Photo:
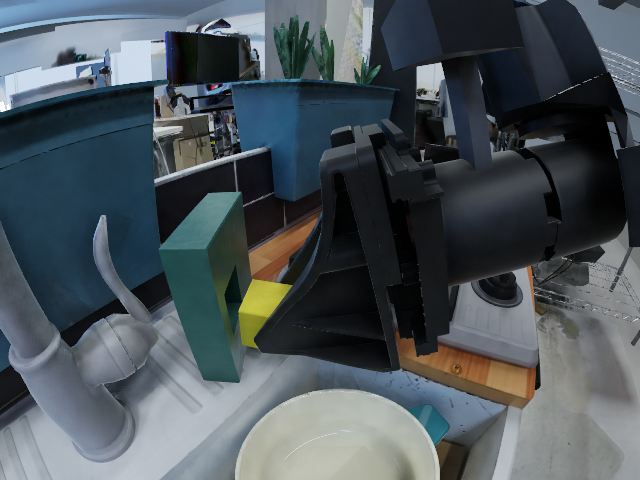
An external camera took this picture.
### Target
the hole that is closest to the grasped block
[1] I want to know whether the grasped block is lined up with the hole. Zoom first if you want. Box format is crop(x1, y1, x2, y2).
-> crop(180, 210, 360, 390)
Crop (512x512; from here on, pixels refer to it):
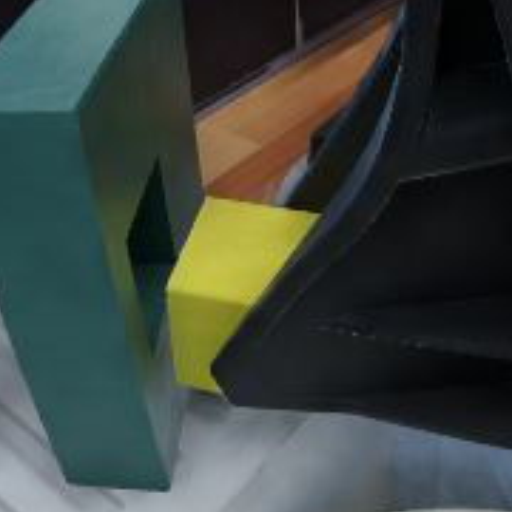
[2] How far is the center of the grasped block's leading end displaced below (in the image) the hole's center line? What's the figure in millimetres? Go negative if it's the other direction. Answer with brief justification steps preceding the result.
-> Leading end at [190, 290], hole at [154, 254]
Gap along the axis ≈ 6.1 mm
Pushed straight in, it lands at [162, 290]
Its miss has a component of 35.0 px toward the bottom of the picture
Scale that way ≈ 4.79 px/mm
Offset = 35.0 / 4.79 = 7.3 mm
So: 7.3
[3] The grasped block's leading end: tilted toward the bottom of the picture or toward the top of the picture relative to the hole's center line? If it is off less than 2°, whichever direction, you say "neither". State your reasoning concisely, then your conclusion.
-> Leading end at [190, 290]
10 mm back along its center line: [236, 298]
If it were straight, that would be at [237, 291]
The difference has a component of 7.3 px toward the bottom of the picture
At about 4.75 px/mm, that's 7.3 / 4.75 = 1.5 mm
Its tail end leans asin(1.5 / 10) = 9° that way, so its leading end points toward the top of the picture
So: up
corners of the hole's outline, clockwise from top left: [158, 153], [177, 265], [152, 358], [125, 241]
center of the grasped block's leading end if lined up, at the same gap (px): [183, 255]
